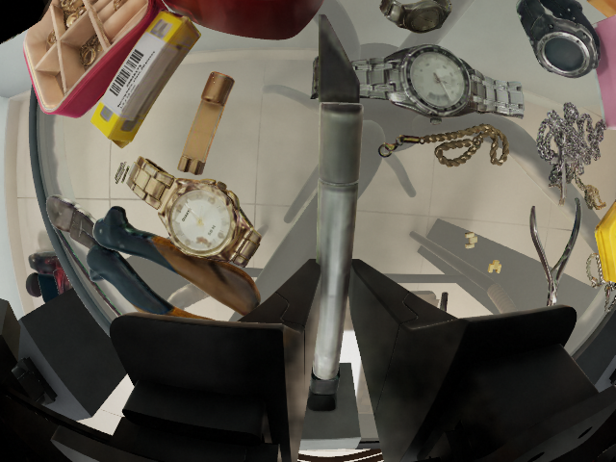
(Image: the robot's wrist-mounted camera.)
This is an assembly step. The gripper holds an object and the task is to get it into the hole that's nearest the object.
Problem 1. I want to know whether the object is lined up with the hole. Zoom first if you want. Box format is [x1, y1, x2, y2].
[270, 320, 390, 440]
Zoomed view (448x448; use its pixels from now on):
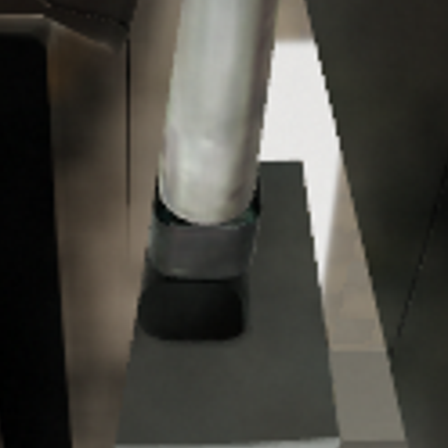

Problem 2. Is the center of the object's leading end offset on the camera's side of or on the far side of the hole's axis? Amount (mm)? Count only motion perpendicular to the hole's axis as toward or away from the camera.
2.2 mm to the camera's side

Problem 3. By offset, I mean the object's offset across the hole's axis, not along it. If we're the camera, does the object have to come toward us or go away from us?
away from us

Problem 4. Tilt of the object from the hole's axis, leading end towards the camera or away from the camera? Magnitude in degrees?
1.3° towards

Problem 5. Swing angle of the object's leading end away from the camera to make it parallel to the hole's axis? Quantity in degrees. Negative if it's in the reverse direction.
1.3

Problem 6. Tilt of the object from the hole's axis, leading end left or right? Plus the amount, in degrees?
0.9° right
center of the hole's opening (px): [193, 296]
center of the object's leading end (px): [201, 242]
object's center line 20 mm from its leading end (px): [208, 162]
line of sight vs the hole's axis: 28.5°
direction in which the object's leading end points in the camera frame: [-0.01, 0.89, 0.46]
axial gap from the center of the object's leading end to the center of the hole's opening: 21.0 mm
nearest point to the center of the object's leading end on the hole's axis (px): [201, 229]
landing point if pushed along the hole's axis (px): [193, 308]
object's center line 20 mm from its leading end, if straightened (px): [211, 165]
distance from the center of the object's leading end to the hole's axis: 2.3 mm
